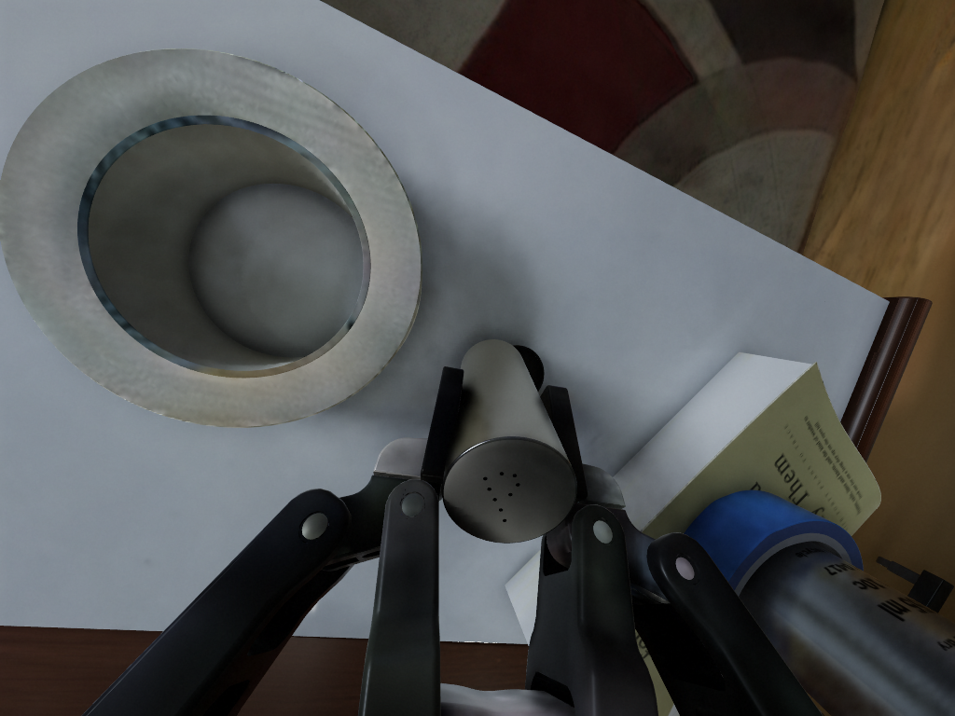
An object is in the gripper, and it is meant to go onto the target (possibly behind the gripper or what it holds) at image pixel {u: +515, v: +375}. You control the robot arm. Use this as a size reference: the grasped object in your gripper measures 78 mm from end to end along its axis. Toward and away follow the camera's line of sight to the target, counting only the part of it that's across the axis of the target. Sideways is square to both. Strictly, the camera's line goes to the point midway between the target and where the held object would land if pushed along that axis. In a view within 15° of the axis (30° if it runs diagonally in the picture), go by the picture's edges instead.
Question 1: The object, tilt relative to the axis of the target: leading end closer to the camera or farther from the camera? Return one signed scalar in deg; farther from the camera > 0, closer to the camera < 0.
3
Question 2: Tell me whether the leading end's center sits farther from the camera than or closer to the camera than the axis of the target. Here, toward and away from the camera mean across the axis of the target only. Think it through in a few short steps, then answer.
Leading end at (492, 370), target at (515, 375)
Gap along the axis ≈ 8.4 mm
Pushed straight on, it lands at (488, 367)
Its miss has a component of 27.5 px closer to the camera
Scale that way ≈ 1.78 px/mm
Offset = 27.5 / 1.78 = 15.4 mm
=> Closer
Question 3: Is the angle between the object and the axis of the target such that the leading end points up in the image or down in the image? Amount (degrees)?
Up, 16°
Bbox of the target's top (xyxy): [486, 345, 544, 405]
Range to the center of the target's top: 15.1 cm
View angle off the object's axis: 22°
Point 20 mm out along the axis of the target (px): (530, 383)
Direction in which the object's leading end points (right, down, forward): [0.00, -0.33, 0.94]
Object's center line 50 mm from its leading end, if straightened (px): (531, 396)
